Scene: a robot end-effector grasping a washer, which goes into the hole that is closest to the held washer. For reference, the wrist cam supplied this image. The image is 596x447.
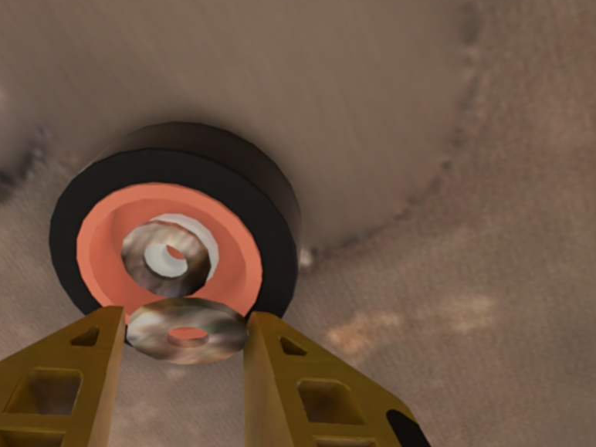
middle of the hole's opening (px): (164, 269)
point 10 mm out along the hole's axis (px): (152, 293)
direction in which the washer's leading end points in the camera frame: [0.00, -0.71, 0.70]
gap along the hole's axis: 12 mm
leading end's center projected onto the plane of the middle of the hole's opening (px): (199, 297)
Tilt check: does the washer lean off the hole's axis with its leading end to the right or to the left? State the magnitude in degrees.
left, 17°
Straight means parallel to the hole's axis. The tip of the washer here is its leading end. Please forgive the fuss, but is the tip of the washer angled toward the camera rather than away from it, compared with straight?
Yes
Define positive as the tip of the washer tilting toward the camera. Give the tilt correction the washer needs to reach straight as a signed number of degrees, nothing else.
-11
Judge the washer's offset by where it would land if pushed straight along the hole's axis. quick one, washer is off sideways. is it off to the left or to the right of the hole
to the right
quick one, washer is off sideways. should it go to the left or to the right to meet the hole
to the left
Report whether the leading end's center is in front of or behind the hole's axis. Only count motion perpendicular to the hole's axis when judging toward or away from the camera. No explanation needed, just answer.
behind
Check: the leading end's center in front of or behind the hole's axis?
behind
